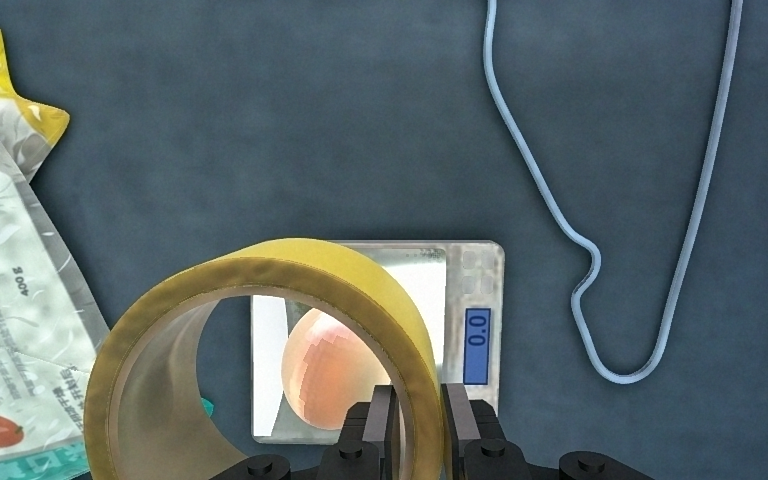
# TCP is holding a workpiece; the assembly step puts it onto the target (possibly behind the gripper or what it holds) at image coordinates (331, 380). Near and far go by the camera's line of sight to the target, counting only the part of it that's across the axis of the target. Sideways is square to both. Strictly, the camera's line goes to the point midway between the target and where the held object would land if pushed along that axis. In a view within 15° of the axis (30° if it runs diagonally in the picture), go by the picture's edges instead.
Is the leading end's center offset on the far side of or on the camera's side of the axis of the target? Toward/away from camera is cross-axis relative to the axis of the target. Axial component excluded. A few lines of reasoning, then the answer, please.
Leading end at [300, 371], target at [331, 380]
Gap along the axis ≈ 12.0 mm
Pushed straight on, it lands at [306, 361]
Its miss has a component of 6.6 px towards the camera
Scale that way ≈ 2.39 px/mm
Offset = 6.6 / 2.39 = 2.8 mm
So: camera's side
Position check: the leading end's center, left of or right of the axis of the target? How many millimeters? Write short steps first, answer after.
Leading end at [300, 371], target at [331, 380]
Gap along the axis ≈ 12.0 mm
Pushed straight on, it lands at [306, 361]
Its miss has a component of 30.4 px left
Scale that way ≈ 2.48 px/mm
Offset = 30.4 / 2.48 = 12.3 mm
So: 12.3 mm left
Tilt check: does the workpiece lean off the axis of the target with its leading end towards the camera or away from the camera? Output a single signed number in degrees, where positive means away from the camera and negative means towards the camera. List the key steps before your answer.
If it were straight, the workpiece would be seen about 23° from end-on
It's seen about 24° from end-on
Its back end leans 24 - 23 = 1° away from the camera, so its leading end points towards the camera
So: -1
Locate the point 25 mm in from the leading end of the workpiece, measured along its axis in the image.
[283, 398]
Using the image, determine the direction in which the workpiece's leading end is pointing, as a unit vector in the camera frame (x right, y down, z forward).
[0.06, -0.10, 0.99]
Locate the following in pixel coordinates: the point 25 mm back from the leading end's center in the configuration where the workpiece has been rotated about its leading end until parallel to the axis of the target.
[284, 398]
